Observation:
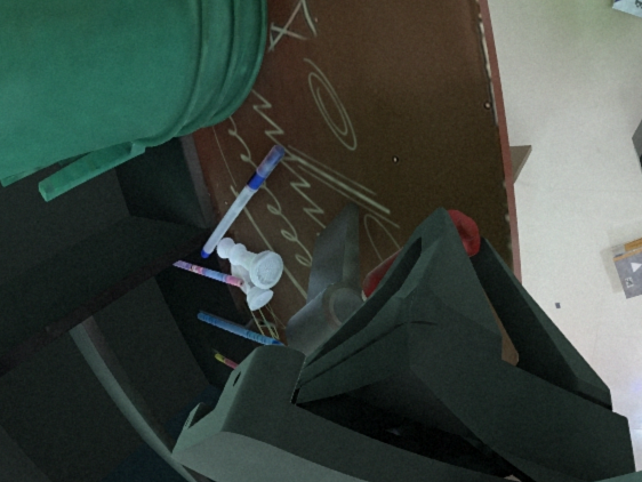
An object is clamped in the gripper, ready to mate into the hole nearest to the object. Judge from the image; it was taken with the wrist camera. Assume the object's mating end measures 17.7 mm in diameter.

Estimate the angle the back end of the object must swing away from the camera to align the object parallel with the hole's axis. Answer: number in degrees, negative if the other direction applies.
2.8
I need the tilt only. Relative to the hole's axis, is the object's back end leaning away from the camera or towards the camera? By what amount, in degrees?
towards, 2.8 degrees
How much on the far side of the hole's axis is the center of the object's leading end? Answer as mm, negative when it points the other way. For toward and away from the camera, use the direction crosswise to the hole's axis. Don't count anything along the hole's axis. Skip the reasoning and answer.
3.7
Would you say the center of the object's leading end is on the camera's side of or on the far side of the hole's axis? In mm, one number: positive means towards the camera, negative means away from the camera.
-3.7
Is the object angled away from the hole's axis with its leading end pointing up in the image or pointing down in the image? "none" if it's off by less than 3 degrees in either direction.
none
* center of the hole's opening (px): (350, 310)
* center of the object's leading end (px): (369, 296)
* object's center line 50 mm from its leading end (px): (438, 248)
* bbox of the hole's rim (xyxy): [333, 292, 367, 328]
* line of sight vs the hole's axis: 38.3 degrees
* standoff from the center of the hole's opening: 12.7 mm
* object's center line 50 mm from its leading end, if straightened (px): (440, 244)
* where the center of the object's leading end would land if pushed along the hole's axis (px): (355, 306)
